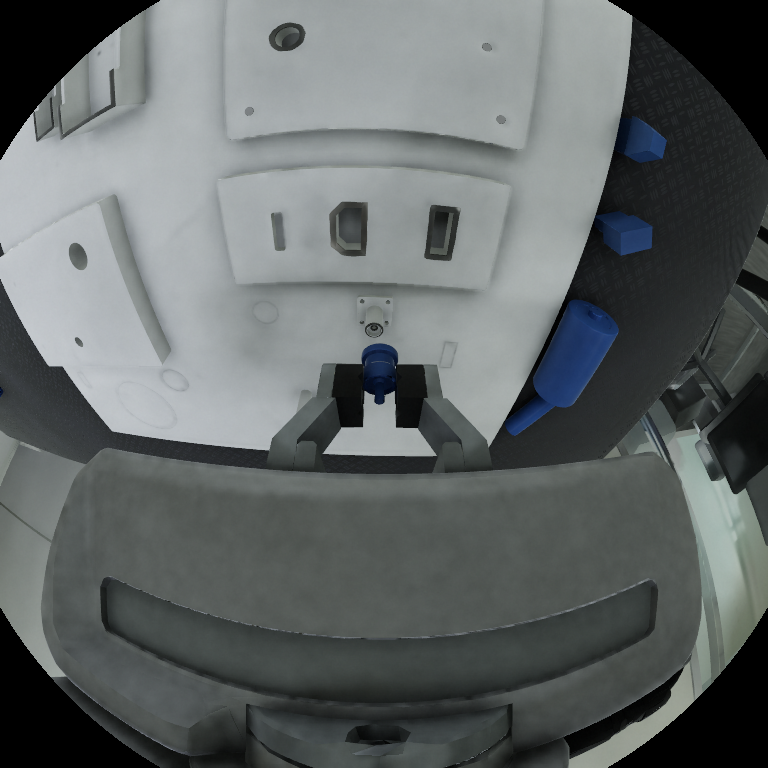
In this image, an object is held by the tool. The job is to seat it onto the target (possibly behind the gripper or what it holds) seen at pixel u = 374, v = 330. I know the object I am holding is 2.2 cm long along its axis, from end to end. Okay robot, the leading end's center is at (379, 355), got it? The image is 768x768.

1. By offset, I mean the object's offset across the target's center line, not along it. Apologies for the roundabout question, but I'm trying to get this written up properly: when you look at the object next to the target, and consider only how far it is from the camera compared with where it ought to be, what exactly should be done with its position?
Move it farther from the camera

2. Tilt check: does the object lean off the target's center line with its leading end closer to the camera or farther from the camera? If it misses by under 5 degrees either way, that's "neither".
Closer

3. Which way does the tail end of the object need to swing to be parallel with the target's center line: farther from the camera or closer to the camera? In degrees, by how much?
Closer, 7.0 degrees
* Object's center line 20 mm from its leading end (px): (379, 397)
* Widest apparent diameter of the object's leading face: 37 px
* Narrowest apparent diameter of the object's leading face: 24 px
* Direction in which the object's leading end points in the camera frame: [0.00, -0.81, 0.59]
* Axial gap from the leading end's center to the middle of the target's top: 20.2 mm
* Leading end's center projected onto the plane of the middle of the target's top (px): (379, 325)
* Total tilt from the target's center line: 7.0 degrees
